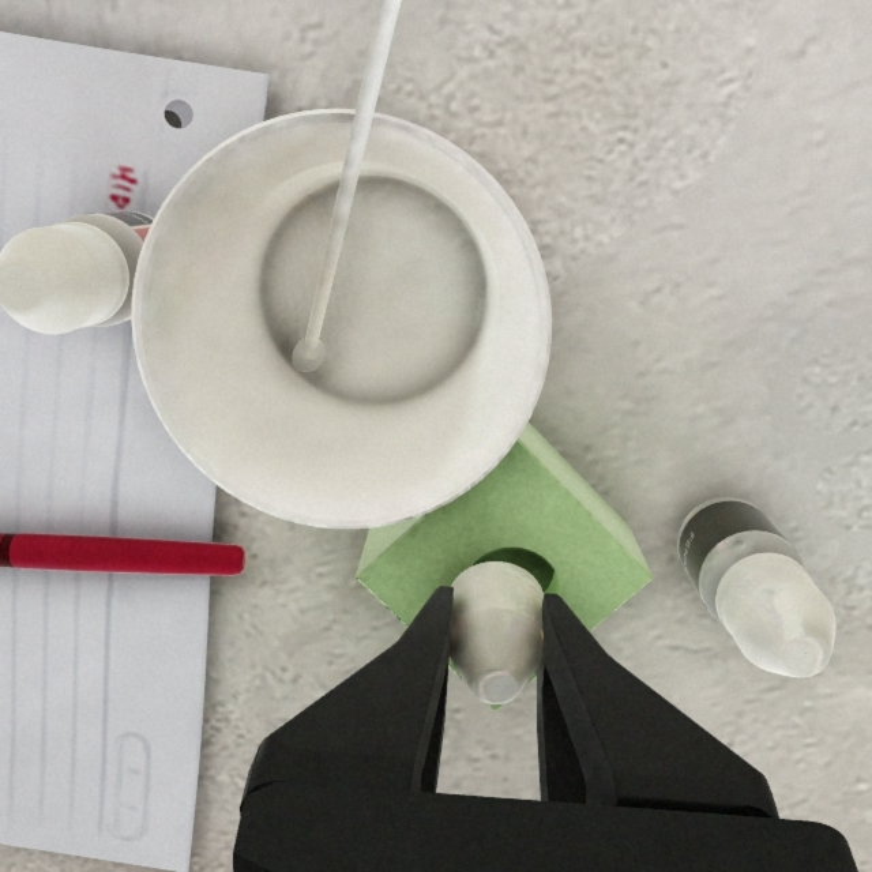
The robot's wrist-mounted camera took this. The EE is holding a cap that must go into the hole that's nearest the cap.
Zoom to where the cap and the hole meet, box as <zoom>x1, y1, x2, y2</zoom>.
<zoom>360, 480, 600, 720</zoom>
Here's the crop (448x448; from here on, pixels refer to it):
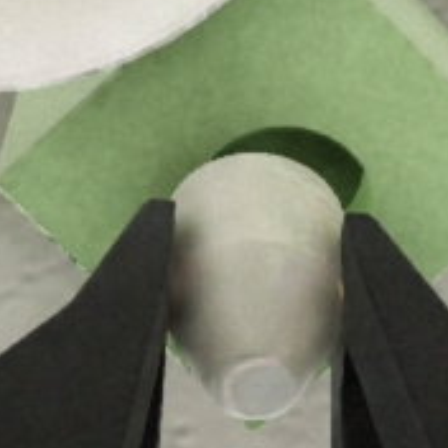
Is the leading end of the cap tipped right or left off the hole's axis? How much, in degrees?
2° right
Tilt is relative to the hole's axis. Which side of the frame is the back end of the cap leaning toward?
Left
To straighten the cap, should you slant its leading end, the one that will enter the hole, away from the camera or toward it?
away
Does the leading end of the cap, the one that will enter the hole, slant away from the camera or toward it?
toward
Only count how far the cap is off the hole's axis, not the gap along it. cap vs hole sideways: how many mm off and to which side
3 mm, left
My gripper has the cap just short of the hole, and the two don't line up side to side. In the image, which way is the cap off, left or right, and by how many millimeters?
Left, 3 mm
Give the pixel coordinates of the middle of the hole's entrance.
(283, 212)
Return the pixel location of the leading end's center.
(254, 224)
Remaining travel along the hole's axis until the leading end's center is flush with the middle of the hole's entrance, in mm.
4 mm
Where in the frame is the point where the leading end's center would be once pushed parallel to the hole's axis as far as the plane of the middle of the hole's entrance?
(253, 211)
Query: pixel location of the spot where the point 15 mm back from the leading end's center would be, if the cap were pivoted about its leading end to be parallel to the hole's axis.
(258, 284)
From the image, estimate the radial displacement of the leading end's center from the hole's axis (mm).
3
